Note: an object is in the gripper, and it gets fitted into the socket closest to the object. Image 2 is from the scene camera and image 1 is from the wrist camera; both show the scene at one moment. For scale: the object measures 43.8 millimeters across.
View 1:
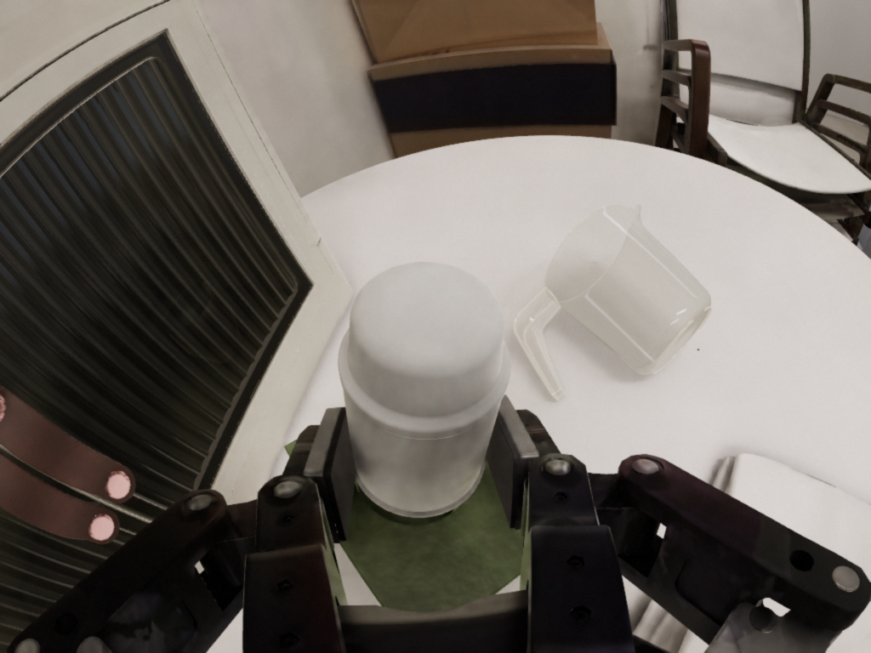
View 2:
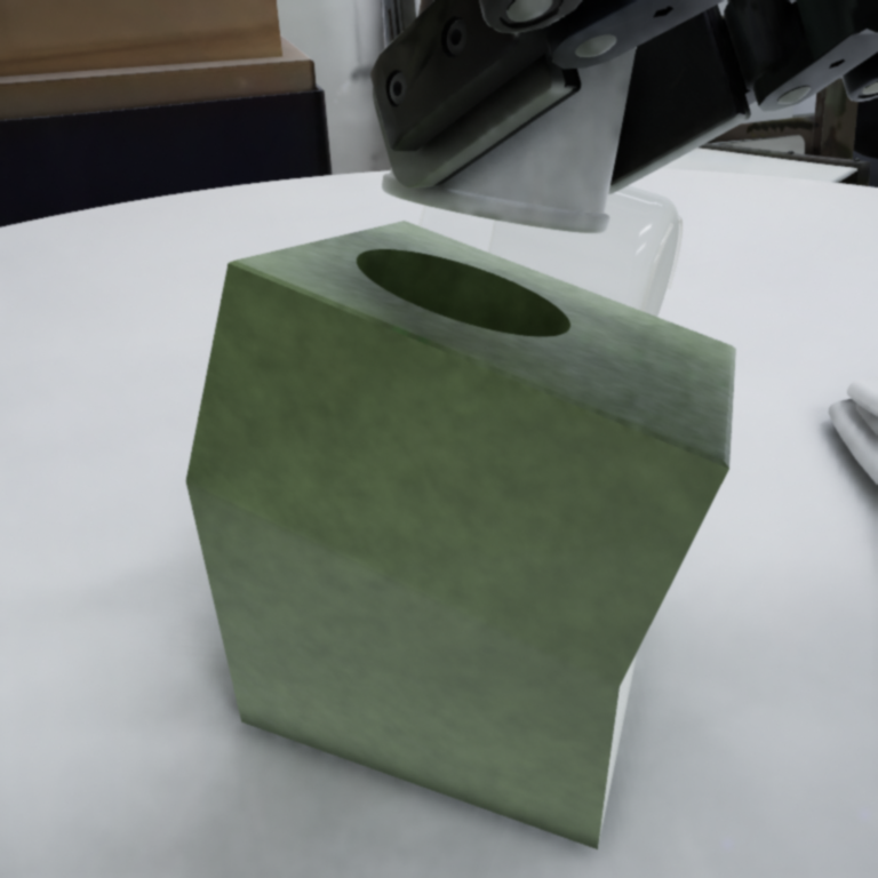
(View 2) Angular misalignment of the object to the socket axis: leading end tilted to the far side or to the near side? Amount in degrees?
4.8 degrees to the near side
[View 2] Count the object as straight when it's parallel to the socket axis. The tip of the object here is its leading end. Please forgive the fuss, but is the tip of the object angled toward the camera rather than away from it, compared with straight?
Yes
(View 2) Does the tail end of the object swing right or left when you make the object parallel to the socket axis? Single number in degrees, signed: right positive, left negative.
6.2
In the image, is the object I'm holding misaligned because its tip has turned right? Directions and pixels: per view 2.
Yes
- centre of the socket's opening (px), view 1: (413,465)
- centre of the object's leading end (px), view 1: (417,454)
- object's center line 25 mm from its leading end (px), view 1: (421,419)
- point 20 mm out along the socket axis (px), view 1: (417,450)
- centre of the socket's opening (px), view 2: (464,289)
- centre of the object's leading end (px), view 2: (492,213)
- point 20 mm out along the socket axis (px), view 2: (496,191)
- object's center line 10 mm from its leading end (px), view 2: (503,159)
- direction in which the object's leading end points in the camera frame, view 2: [-0.19, 0.92, 0.33]
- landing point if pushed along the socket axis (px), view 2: (467,290)
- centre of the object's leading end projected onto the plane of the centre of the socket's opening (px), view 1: (414,466)
